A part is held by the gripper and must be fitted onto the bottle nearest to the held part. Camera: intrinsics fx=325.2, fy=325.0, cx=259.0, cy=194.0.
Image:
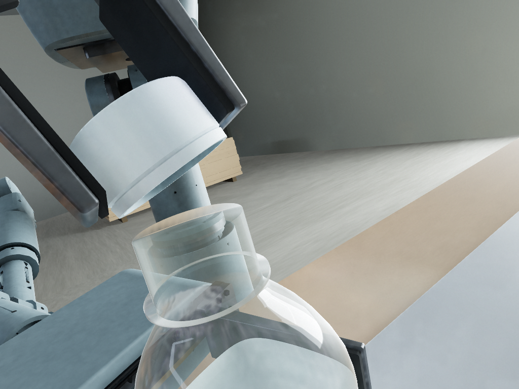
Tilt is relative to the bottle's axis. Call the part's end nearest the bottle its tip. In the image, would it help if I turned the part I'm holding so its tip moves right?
No
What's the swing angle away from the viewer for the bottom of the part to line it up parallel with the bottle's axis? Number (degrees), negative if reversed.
9
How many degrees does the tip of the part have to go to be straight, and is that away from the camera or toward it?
9°, away from the camera
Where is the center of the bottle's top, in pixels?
(188, 222)
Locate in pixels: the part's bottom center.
(175, 176)
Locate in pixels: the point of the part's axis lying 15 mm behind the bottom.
(140, 134)
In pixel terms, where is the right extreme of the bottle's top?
(241, 205)
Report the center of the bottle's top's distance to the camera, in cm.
9.8 cm
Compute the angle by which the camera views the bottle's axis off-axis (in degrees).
76°
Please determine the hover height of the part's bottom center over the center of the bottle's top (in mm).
14.1 mm
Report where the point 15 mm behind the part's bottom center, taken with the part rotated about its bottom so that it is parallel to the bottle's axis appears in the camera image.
(158, 124)
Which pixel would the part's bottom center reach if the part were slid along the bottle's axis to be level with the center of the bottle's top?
(190, 222)
